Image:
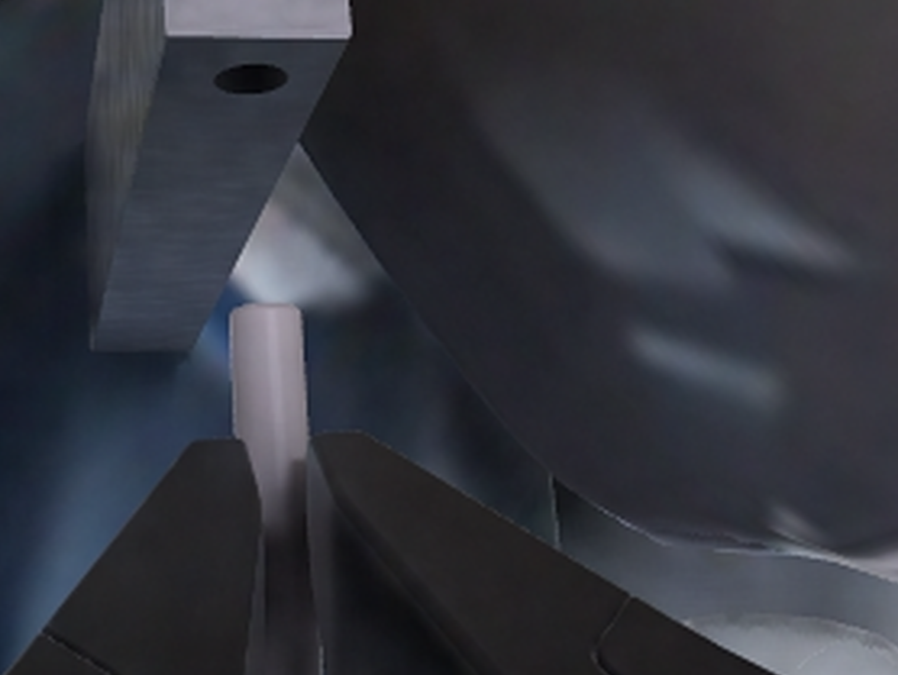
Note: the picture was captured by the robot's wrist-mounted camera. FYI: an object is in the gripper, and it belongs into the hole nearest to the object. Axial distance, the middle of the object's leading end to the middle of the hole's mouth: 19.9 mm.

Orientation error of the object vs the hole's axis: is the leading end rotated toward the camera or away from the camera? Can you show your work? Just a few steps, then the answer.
If it were straight, the object would be seen about 75° from end-on
It's seen about 79° from end-on
Its rear end leans 79 - 75 = 4° away from the camera, so its leading end points toward the camera
So: toward
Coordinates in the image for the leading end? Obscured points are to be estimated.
(264, 307)
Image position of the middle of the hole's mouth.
(250, 79)
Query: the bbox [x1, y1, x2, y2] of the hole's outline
[213, 63, 288, 94]
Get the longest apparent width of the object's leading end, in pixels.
71 px
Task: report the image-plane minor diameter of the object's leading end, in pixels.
13 px
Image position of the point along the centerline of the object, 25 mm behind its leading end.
(282, 638)
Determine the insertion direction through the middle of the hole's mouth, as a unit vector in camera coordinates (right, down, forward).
[-0.05, -0.96, 0.27]
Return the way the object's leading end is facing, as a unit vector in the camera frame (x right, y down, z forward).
[-0.05, -0.98, 0.20]
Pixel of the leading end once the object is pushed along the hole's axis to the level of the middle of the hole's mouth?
(250, 71)
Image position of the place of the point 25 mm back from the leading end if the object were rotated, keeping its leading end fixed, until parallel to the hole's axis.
(284, 638)
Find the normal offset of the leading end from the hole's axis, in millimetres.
1.7 mm
